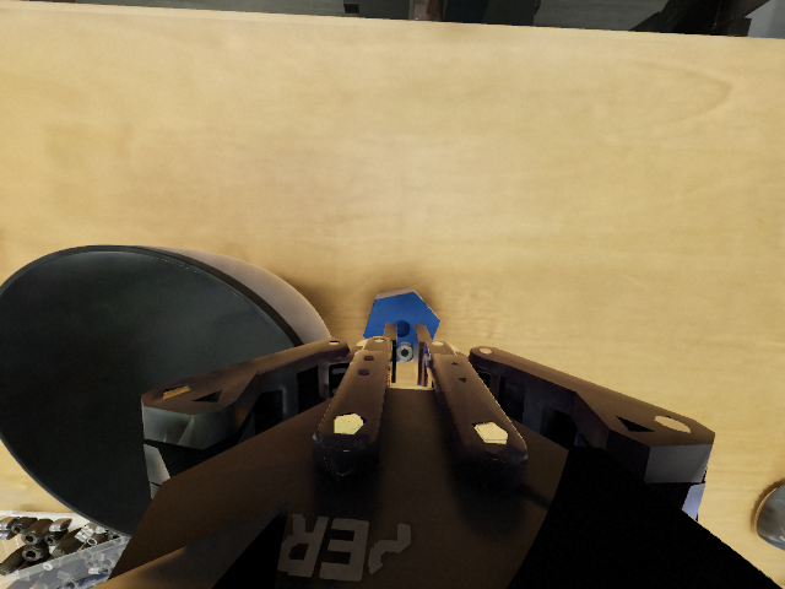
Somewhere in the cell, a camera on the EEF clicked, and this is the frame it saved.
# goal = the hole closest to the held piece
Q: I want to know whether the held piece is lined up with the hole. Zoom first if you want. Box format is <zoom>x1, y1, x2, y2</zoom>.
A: <zoom>350, 270, 480, 400</zoom>
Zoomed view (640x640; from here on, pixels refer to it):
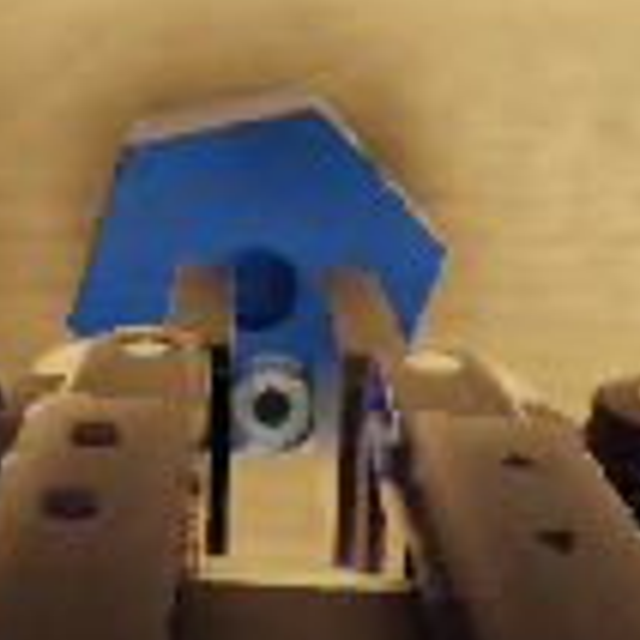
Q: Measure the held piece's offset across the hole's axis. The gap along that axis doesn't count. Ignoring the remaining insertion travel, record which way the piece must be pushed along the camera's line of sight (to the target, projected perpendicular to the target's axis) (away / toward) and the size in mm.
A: Toward, 6 mm
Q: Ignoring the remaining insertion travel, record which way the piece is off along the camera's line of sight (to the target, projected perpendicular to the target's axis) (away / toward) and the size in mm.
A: Away, 6 mm
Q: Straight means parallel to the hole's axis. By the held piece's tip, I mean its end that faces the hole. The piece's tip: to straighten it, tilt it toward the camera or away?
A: Toward, by 14°.
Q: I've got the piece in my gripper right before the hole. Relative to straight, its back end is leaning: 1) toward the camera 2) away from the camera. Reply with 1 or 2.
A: 1
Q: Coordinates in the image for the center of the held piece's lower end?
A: x=271, y=395
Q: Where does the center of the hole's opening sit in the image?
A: x=255, y=289
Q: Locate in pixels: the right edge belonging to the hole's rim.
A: x=299, y=284
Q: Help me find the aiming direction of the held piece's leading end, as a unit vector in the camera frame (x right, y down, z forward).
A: [0.03, 0.07, 1.00]
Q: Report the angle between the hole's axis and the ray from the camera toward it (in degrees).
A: 19
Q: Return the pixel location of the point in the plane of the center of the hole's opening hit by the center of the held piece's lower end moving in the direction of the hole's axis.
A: x=262, y=329
